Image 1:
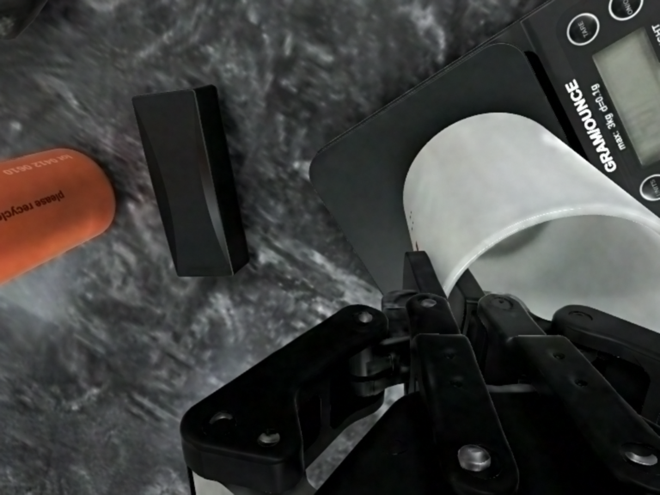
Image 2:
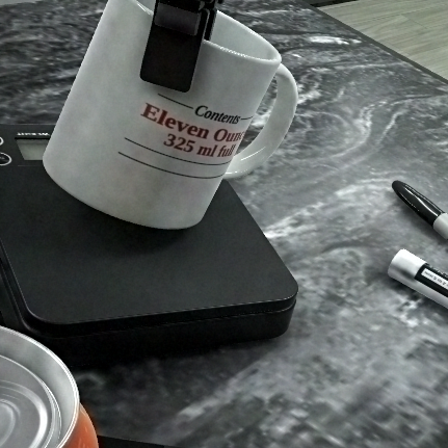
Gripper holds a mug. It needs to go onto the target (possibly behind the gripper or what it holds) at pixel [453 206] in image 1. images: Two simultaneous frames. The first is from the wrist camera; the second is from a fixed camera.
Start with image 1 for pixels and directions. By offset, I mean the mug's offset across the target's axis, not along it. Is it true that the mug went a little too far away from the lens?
No
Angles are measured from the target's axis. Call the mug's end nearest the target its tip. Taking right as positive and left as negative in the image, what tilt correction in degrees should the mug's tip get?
8°
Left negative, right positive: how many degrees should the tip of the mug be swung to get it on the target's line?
8°
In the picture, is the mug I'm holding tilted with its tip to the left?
Yes
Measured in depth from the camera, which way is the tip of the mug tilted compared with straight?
Toward the camera
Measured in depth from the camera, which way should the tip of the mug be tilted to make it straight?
Away from the camera
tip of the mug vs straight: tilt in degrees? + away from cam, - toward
-13°
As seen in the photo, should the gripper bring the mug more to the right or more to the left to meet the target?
It should bring it more to the left.
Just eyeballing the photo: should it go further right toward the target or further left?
It should go further left.
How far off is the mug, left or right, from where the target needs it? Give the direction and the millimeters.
15.5 mm right
